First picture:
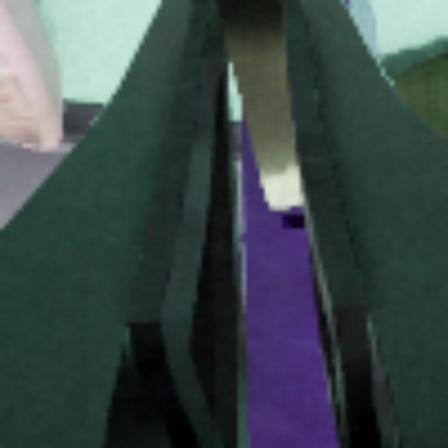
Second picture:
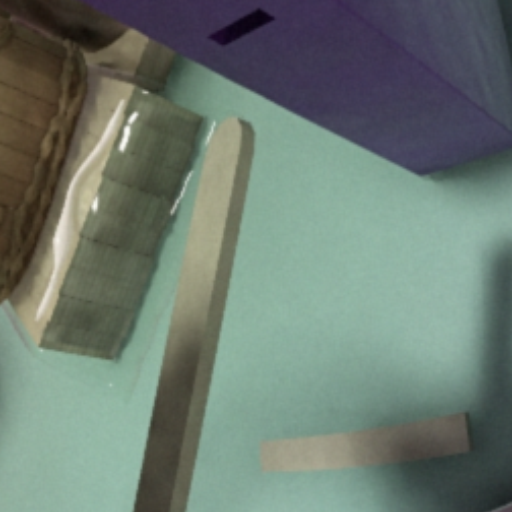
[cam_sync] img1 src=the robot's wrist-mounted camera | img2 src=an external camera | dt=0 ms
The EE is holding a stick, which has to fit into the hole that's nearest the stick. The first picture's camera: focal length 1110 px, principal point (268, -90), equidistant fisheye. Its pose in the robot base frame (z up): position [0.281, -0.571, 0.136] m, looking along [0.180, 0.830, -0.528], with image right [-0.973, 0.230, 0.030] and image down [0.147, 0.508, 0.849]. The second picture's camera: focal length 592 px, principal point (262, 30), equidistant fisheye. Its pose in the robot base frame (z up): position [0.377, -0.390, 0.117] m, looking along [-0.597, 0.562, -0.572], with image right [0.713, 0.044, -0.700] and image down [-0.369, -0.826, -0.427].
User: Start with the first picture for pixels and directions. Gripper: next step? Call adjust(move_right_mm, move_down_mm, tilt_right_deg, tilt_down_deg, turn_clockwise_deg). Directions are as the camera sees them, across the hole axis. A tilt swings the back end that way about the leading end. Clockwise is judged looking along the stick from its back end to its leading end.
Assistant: adjust(0.2, 0.1, -9, -1, 13)

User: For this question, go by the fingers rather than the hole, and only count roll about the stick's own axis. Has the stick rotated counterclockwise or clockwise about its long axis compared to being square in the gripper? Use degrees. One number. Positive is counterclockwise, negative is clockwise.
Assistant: 10
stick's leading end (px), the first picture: (292, 201)
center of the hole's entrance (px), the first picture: (307, 220)
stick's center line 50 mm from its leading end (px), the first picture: (275, 118)
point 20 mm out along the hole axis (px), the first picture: (287, 194)
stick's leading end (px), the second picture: (235, 119)
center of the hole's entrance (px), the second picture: (240, 28)
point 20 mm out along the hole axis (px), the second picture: (230, 158)
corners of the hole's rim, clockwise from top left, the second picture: (206, 37), (259, 8), (276, 18), (223, 46)
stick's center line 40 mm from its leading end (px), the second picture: (174, 427)
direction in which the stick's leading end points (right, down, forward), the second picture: [0.17, -0.87, 0.47]
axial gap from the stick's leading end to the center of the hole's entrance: 0.014 m
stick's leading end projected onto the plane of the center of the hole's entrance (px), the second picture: (242, 28)
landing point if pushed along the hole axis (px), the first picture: (306, 219)
